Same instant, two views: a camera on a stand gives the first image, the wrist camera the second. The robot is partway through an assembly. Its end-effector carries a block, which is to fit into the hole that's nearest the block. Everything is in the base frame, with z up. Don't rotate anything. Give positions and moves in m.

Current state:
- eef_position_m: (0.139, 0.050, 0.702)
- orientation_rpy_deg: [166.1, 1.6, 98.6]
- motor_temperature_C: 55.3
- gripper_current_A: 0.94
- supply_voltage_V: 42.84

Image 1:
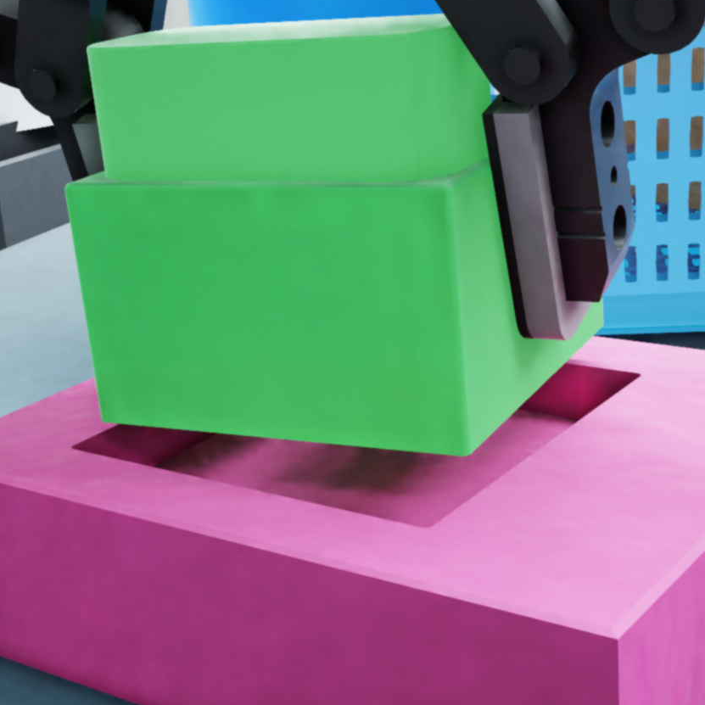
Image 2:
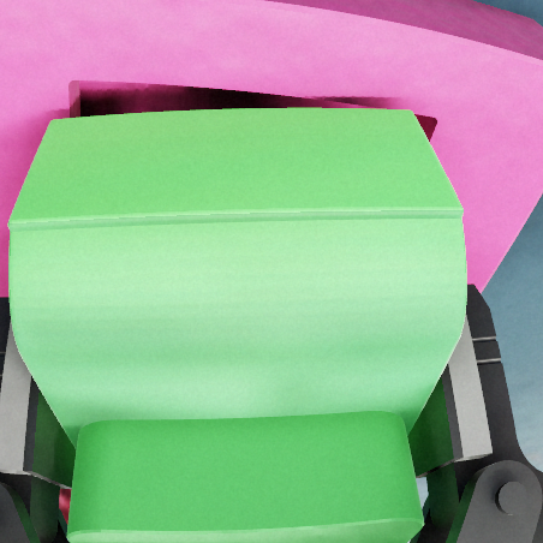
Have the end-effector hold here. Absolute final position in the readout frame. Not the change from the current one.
(0.139, 0.050, 0.702)
